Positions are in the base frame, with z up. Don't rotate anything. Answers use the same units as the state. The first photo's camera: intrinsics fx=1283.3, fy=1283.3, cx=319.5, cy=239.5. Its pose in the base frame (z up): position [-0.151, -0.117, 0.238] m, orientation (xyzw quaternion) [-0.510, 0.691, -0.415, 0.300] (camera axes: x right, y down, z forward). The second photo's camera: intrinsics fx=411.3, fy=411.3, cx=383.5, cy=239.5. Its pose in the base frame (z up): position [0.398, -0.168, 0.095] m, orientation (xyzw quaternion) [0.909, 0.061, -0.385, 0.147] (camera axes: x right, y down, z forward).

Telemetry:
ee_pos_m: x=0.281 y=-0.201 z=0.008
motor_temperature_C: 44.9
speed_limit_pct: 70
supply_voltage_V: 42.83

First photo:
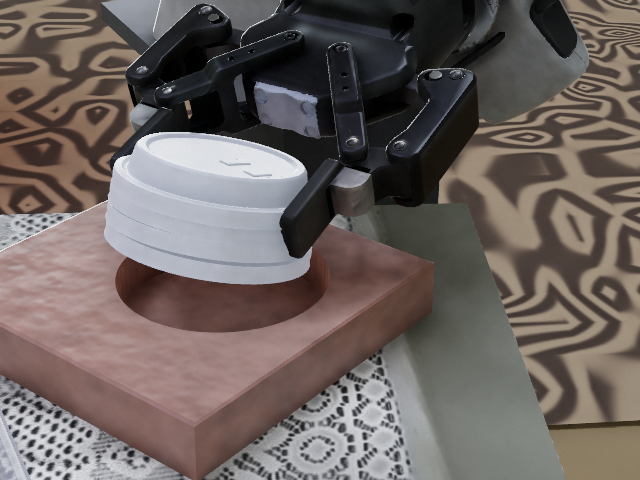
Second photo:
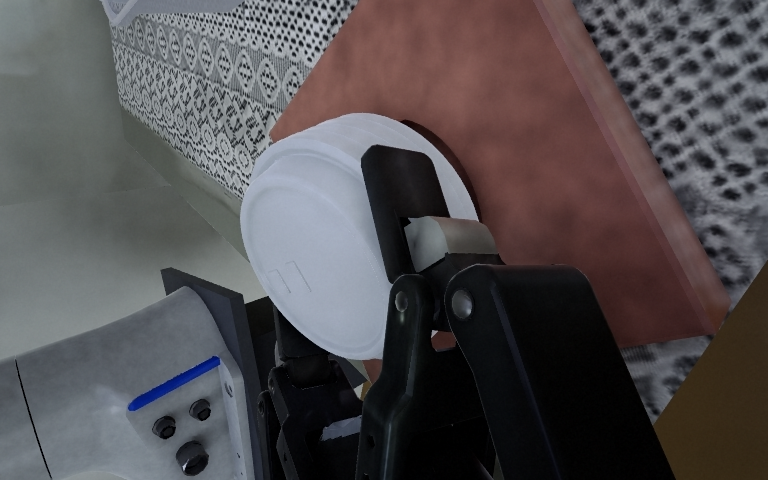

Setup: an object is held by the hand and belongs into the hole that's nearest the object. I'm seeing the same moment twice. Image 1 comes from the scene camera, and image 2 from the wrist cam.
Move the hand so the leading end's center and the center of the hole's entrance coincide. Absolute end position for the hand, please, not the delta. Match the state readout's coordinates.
x=0.276 y=-0.206 z=-0.003

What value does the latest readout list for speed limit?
70%
